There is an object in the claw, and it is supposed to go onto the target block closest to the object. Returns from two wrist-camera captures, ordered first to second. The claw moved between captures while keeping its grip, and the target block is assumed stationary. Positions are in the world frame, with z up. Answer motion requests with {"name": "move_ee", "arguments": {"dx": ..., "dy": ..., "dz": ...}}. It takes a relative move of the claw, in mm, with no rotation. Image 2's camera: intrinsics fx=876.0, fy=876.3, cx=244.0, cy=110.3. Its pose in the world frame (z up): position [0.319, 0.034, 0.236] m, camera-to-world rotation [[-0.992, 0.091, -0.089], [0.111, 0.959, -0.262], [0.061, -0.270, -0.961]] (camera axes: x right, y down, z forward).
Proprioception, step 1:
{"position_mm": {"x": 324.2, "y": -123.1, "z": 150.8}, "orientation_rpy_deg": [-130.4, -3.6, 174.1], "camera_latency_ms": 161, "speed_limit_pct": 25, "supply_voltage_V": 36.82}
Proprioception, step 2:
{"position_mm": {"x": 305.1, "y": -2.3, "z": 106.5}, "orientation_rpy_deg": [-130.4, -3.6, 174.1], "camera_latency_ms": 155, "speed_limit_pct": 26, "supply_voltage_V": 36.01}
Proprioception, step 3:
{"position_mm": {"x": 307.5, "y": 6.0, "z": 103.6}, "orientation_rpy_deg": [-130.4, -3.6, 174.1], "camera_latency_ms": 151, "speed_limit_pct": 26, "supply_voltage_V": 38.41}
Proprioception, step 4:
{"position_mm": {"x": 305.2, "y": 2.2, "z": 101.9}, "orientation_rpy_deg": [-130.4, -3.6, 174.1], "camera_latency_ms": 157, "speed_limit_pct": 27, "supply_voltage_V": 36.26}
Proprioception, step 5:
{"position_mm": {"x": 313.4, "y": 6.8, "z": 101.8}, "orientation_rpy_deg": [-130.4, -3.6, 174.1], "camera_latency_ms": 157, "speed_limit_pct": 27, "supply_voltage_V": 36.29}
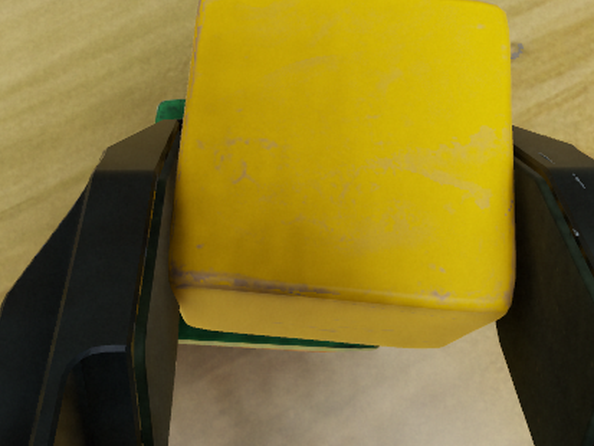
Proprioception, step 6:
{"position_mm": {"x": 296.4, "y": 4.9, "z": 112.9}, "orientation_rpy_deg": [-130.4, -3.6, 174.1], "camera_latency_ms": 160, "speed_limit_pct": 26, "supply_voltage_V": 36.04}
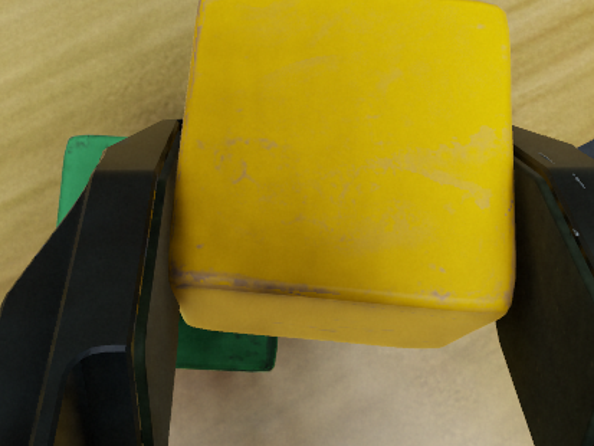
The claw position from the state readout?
{"x": 296.4, "y": 4.9, "z": 112.9}

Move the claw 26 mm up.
{"name": "move_ee", "arguments": {"dx": 0.0, "dy": 0.0, "dz": 26.0}}
